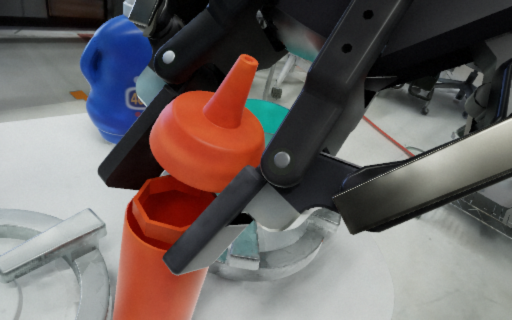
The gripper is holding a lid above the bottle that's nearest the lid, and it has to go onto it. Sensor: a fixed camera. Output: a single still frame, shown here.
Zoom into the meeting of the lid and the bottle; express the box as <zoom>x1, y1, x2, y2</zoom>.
<zoom>60, 0, 360, 300</zoom>
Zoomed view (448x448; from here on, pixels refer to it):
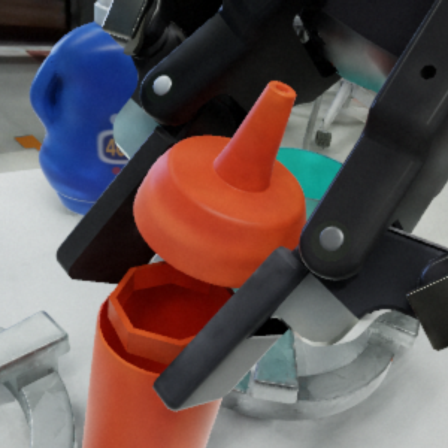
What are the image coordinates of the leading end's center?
(220, 224)
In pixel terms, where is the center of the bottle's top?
(176, 297)
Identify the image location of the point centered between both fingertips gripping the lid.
(136, 331)
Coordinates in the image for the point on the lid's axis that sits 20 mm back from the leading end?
(251, 145)
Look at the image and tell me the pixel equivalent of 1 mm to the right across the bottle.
4.4
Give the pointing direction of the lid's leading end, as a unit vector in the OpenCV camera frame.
[-0.37, 0.71, 0.60]
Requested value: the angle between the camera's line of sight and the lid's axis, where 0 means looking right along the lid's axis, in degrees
51
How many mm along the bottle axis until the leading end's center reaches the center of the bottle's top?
22 mm
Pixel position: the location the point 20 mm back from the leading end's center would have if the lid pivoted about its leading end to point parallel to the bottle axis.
(236, 135)
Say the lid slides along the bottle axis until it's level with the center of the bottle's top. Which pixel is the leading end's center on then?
(206, 303)
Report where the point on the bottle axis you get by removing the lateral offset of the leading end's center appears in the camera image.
(186, 217)
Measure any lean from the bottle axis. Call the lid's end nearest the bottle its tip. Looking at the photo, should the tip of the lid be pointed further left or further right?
It should be pointed further right.
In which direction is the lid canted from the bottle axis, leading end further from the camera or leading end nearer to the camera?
further
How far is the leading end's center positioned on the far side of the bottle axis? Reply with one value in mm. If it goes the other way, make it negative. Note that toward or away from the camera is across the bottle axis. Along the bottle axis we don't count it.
-1
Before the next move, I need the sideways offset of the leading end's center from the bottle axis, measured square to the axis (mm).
7
